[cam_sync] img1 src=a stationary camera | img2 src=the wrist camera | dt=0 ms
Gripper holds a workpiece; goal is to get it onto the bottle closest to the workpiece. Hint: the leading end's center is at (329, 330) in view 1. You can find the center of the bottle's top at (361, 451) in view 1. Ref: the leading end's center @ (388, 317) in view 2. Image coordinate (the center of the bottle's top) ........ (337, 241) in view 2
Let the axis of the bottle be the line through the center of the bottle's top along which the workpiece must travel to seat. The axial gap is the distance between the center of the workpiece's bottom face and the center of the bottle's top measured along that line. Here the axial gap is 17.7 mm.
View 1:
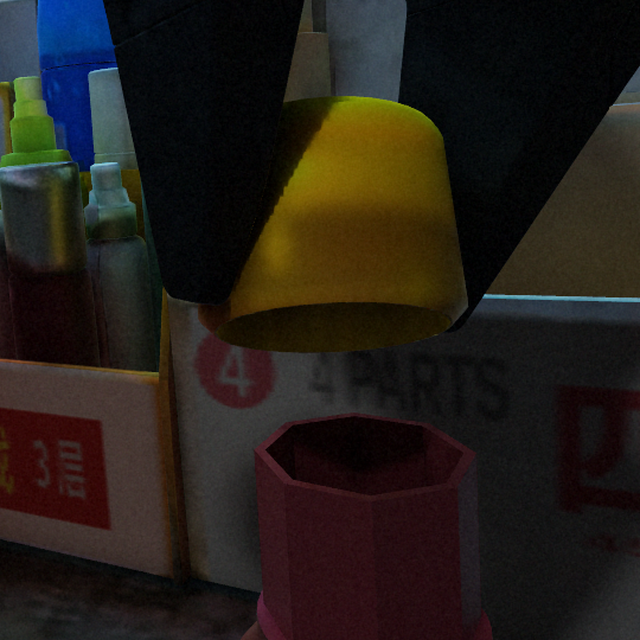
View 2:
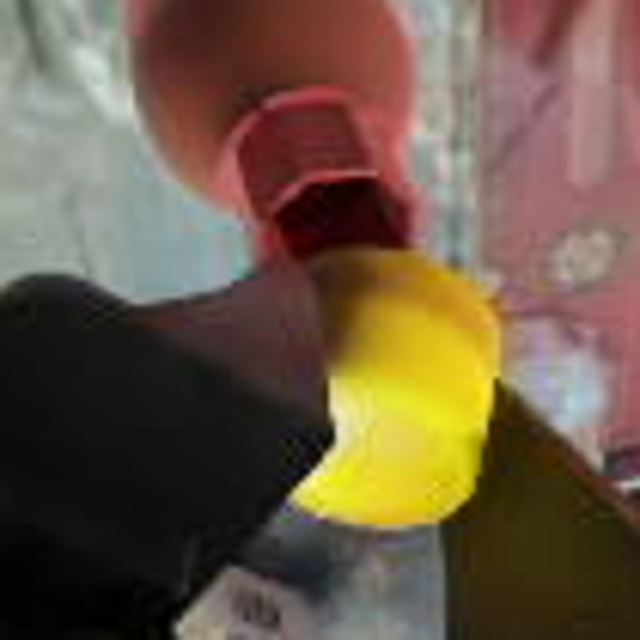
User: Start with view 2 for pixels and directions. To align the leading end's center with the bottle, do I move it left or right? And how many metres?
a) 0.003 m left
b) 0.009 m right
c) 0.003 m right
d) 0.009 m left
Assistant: a
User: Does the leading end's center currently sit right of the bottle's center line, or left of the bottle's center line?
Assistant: Right
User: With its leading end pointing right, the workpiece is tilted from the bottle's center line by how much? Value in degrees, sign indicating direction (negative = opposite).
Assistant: 27.5
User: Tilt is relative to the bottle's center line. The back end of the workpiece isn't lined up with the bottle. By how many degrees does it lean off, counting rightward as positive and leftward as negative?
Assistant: -27.5°
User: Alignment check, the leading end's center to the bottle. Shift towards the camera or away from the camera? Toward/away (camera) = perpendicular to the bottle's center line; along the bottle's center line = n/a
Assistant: Towards
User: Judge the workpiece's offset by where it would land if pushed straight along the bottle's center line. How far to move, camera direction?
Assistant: 3 mm toward the camera.
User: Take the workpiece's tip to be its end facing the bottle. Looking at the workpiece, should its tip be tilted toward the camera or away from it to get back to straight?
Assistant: away
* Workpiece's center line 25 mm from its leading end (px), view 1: (314, 157)
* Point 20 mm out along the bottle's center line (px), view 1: (354, 307)
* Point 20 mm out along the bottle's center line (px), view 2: (367, 318)
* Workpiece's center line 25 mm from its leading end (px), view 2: (352, 456)
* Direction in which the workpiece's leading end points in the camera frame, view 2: [0.20, -0.70, 0.69]
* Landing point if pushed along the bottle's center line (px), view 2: (360, 250)
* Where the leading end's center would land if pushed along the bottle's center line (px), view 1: (336, 459)
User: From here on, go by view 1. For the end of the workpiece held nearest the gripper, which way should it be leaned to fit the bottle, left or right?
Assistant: right
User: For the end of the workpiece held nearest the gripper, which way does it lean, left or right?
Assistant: left
